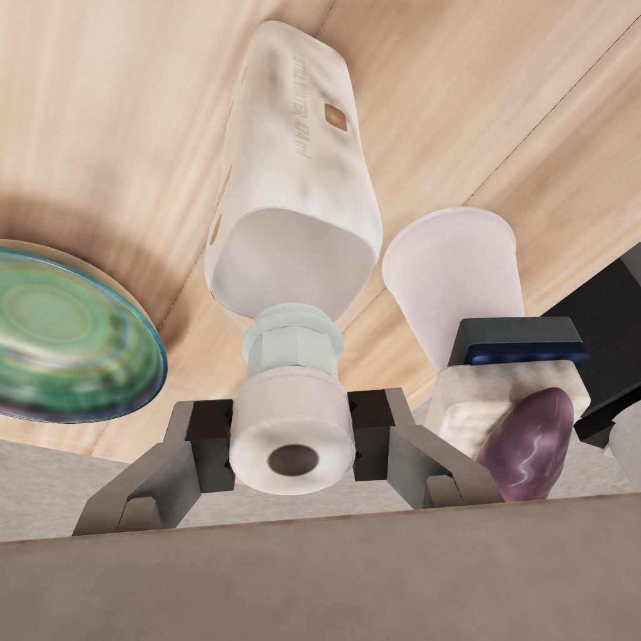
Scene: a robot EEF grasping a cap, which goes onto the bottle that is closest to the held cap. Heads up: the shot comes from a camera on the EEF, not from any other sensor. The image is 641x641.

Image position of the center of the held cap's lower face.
(291, 407)
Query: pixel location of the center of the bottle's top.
(293, 392)
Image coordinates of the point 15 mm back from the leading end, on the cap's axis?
(293, 452)
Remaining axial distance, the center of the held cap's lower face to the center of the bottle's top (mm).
5 mm
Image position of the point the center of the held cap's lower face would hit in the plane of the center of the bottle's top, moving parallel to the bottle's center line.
(291, 391)
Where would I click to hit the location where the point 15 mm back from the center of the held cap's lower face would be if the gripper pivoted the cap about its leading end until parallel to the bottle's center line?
(291, 458)
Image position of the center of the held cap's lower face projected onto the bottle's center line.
(293, 408)
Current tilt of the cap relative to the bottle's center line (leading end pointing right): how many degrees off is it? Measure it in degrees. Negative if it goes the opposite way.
-1
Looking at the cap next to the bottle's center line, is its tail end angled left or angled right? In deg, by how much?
right, 1°
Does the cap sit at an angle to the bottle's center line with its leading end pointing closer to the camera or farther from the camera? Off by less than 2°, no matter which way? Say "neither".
farther
